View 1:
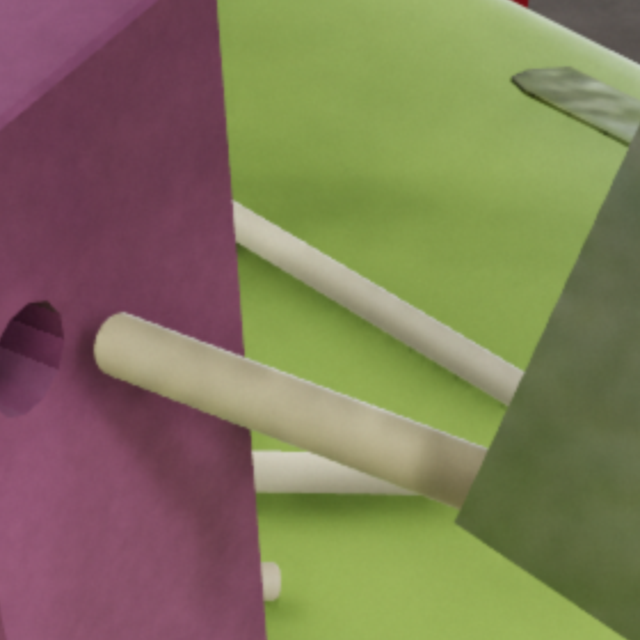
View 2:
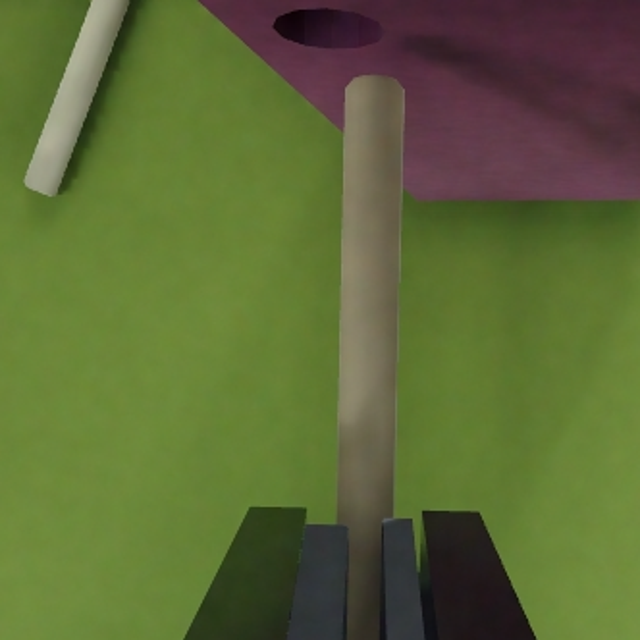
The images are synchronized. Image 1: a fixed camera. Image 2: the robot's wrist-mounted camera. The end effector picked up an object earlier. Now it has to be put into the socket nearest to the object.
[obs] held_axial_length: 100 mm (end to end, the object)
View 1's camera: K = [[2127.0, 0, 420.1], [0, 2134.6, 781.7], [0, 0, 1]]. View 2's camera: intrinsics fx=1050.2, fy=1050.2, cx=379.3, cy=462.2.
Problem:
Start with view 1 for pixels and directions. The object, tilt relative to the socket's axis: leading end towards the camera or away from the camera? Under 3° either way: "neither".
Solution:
neither
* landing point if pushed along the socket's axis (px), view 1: (59, 321)
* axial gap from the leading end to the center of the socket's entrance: 0.0040 m
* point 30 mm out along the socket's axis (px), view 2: (311, 447)
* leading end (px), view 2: (375, 81)
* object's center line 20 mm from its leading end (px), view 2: (368, 366)
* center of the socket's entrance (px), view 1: (27, 359)
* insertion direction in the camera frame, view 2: [0.05, -1.00, -0.05]
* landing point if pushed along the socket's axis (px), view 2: (377, 24)

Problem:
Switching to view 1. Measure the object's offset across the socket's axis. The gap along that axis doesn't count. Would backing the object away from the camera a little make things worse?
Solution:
Yes

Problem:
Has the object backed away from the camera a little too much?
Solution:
Yes
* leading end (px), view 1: (108, 340)
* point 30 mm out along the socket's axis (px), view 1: (418, 515)
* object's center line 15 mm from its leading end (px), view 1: (301, 414)
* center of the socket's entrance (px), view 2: (329, 29)

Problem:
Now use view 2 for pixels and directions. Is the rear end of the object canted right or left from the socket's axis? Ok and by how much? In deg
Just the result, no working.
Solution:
1° right
